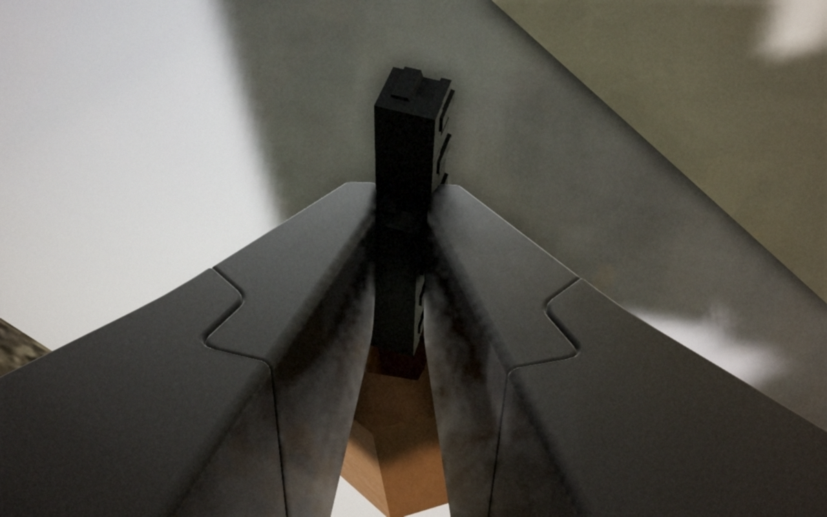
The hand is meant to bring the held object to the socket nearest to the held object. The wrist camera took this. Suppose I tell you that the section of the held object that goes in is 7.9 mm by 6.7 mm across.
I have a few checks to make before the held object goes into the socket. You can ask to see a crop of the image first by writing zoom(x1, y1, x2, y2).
zoom(280, 130, 570, 420)
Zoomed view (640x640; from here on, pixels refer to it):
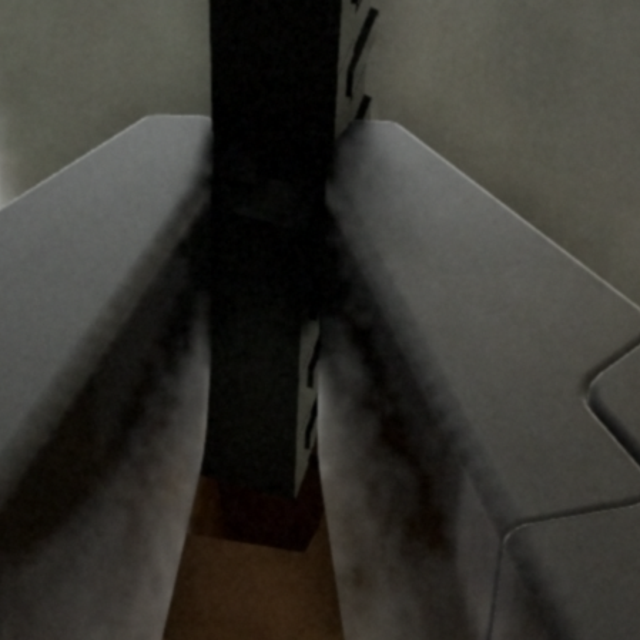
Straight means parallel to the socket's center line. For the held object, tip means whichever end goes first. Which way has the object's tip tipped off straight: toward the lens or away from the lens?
Away from the lens, by 6°.
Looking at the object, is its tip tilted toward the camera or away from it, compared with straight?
away
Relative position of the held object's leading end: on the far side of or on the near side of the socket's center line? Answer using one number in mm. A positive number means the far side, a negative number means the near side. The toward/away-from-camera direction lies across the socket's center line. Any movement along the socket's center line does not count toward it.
2.3
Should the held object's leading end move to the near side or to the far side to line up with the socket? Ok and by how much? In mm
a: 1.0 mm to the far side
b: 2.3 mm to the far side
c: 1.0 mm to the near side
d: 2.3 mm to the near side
d
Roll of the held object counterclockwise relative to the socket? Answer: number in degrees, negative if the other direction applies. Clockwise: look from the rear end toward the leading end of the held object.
-4
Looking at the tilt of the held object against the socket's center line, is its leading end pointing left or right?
Left
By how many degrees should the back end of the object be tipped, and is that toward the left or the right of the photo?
5°, toward the left.
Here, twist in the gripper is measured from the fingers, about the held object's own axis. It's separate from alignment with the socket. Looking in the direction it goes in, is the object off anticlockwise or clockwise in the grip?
clockwise
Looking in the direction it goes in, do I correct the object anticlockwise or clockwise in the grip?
anticlockwise
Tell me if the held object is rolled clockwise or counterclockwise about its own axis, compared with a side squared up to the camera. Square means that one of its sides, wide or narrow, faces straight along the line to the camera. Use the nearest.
Clockwise
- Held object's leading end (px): (258, 448)
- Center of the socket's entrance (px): (258, 494)
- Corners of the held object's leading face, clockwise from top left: (224, 394), (324, 421), (294, 504), (191, 475)
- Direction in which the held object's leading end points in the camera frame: [-0.02, 0.61, 0.79]
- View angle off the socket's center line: 37 degrees
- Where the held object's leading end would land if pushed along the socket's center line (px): (261, 465)
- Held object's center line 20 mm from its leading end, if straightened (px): (227, 237)
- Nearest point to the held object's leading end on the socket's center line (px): (256, 477)
